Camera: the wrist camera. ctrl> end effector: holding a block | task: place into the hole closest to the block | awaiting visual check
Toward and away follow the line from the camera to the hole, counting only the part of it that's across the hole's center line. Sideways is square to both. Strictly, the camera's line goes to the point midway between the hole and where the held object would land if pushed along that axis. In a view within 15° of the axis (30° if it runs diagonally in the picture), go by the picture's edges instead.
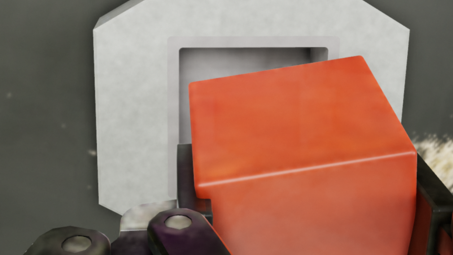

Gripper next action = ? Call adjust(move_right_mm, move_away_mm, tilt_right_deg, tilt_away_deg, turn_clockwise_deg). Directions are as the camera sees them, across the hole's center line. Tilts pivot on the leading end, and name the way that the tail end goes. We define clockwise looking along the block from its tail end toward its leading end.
adjust(-5.2, 2.0, 9, -13, 10)

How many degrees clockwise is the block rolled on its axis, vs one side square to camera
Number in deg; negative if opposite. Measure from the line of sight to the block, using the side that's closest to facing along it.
+7

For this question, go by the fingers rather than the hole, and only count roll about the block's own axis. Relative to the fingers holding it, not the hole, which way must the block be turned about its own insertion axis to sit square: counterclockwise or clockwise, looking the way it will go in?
Clockwise
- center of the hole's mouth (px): (252, 118)
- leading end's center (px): (282, 138)
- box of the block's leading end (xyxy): [187, 53, 366, 212]
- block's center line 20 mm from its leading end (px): (294, 182)
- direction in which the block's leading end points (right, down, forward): [-0.06, -0.51, 0.86]
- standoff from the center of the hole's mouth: 33.1 mm
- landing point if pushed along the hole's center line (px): (263, 106)
